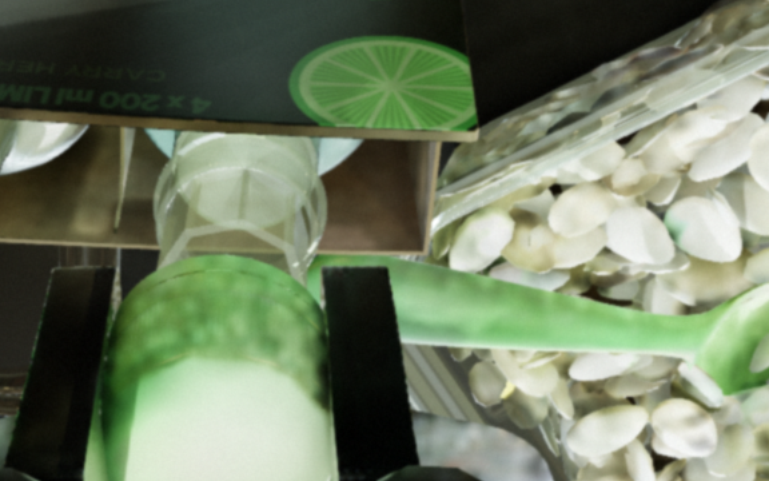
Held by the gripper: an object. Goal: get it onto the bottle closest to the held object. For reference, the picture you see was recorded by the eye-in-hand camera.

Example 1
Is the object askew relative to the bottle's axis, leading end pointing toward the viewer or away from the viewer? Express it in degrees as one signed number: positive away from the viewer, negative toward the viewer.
+3
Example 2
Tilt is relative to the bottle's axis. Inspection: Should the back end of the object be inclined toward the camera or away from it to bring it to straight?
The back end should be inclined 3° away from the camera.
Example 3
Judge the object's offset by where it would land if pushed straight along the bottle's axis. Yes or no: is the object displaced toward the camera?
Yes
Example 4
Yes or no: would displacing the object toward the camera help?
No
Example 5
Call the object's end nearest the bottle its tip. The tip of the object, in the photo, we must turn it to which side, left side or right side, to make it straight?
right
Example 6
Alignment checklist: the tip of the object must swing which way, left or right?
right
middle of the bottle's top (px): (231, 281)
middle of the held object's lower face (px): (220, 349)
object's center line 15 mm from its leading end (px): (217, 433)
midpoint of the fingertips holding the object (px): (221, 338)
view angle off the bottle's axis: 35°
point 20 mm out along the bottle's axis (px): (221, 373)
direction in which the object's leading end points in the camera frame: [0.04, -0.50, 0.86]
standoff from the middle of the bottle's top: 33 mm
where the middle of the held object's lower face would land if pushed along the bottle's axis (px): (237, 198)
